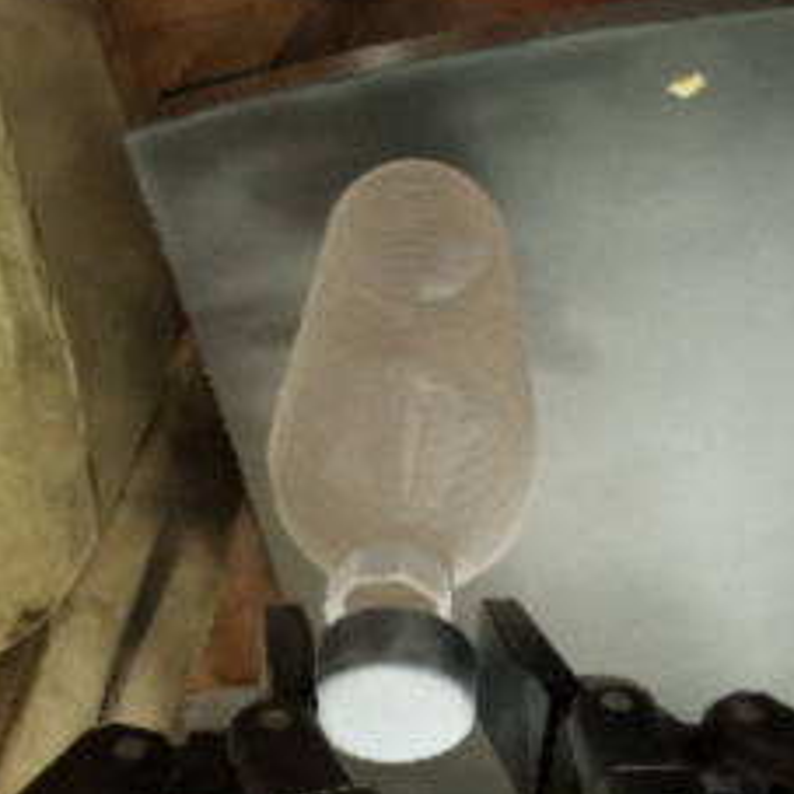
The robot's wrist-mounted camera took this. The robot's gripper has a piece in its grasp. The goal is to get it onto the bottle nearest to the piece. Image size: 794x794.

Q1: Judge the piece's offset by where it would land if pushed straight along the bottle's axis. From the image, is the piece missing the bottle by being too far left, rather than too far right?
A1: No
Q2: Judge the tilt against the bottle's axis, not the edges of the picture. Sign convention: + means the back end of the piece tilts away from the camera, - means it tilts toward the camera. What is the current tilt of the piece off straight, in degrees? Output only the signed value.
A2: +5
